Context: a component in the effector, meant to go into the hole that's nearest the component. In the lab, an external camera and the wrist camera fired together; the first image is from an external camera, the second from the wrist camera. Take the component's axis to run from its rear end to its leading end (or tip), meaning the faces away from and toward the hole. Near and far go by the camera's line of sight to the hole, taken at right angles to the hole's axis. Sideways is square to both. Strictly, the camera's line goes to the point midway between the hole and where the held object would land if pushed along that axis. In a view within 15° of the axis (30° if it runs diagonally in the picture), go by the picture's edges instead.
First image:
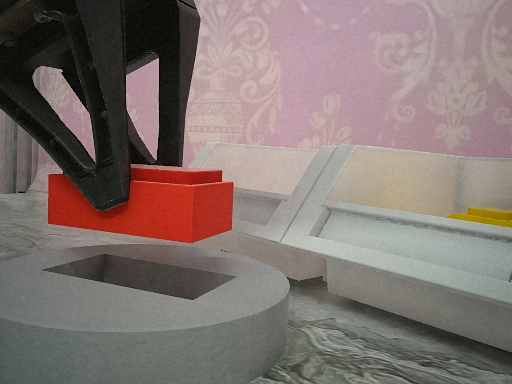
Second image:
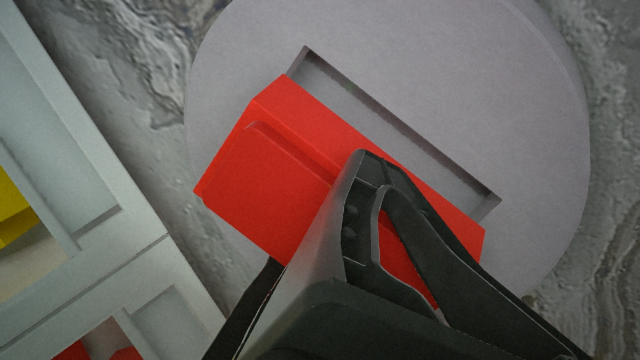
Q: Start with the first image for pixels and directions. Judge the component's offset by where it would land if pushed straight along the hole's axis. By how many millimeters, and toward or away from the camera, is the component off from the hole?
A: 1.3 mm toward the camera.
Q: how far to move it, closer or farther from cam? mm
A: farther, 1.3 mm
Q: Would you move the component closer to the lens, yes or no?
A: No
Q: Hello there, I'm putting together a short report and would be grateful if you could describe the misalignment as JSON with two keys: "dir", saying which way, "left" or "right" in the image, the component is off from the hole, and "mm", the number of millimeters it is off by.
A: {"dir": "left", "mm": 0.7}
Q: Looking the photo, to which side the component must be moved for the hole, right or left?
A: Right
